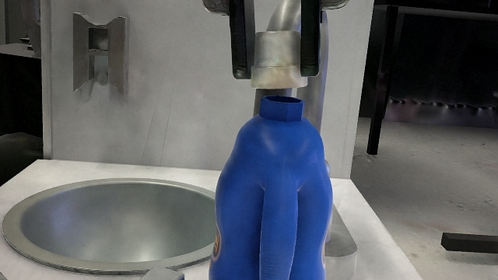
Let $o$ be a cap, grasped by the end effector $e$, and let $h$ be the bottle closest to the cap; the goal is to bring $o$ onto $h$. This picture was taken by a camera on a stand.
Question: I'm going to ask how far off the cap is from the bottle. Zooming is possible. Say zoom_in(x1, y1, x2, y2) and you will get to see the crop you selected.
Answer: zoom_in(230, 10, 360, 140)
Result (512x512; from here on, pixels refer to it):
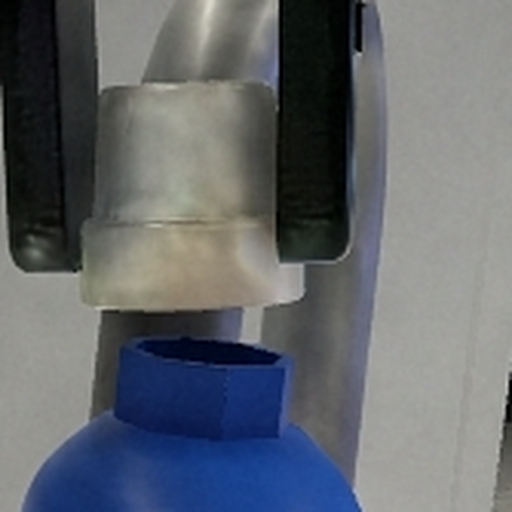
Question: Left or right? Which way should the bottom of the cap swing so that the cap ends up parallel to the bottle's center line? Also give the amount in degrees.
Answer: left, 6°
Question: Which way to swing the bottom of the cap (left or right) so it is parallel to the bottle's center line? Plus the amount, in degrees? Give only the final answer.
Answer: left, 6°
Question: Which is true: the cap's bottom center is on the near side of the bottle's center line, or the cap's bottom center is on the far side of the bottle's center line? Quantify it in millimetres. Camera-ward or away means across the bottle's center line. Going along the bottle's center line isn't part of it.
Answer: Unclear from this view: somewhere between 8.0 mm to the near side and 2.0 mm to the far side. I'd look again from closer, or from another side.
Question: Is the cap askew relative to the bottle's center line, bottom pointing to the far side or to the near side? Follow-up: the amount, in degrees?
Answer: near side, 1°
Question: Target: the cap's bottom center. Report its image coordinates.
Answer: x=191, y=301
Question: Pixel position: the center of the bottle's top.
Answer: x=207, y=350
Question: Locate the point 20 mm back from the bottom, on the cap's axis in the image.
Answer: x=188, y=117
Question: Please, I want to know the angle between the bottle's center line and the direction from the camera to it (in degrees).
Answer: 81°
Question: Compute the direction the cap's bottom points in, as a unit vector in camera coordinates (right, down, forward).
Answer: [0.03, 0.98, 0.21]
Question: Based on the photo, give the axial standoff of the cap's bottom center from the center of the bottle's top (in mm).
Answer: 5.3 mm
